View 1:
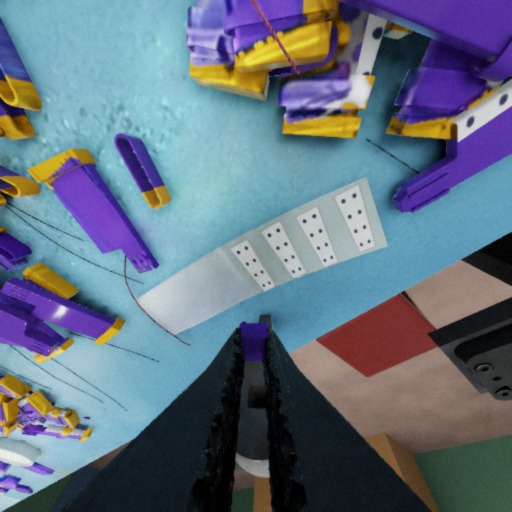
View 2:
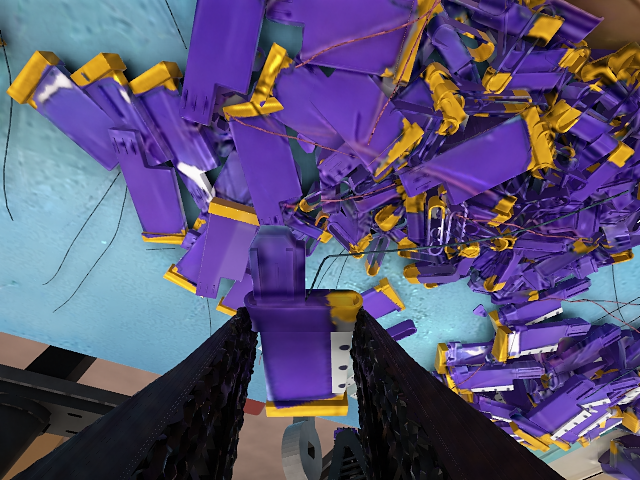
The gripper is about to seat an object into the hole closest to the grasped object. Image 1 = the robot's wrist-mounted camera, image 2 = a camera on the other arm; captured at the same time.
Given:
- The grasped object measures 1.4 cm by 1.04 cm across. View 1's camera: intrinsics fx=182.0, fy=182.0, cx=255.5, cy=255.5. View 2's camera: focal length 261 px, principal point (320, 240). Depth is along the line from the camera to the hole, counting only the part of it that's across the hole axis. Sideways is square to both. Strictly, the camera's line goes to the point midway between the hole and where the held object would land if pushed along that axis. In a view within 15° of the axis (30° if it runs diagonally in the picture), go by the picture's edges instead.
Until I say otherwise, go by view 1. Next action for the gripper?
Tilt the object's tail end 6.8° to the left and 12.5° away from the viewer, pivoting on its leading end. Twist it 3.2° clockwise, as seen from its tail end. Shift the object 3 mm to the left and 7 mm toward the viewer. Then guide it straight in.
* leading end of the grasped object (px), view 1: (254, 354)
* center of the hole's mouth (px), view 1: (260, 396)
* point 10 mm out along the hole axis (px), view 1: (257, 386)
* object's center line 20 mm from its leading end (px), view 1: (254, 334)
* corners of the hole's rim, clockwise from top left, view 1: (249, 385), (273, 385), (273, 408), (246, 408)
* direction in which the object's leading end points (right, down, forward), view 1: [0.00, 0.80, 0.59]
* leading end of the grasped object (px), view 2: (334, 435)
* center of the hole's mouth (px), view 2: (311, 450)
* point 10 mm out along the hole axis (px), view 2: (320, 448)
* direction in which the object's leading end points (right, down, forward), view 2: [-0.95, 0.16, 0.26]
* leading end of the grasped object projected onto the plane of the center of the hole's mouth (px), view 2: (311, 441)
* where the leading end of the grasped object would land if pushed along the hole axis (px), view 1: (261, 382)

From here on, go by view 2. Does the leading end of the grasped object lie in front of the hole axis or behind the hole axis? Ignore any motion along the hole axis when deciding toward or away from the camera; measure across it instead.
behind

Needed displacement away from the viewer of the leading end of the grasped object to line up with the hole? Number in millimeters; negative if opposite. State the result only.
-3

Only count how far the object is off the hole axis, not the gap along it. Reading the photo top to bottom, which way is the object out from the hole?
Toward the top

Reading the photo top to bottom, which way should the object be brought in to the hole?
Toward the bottom
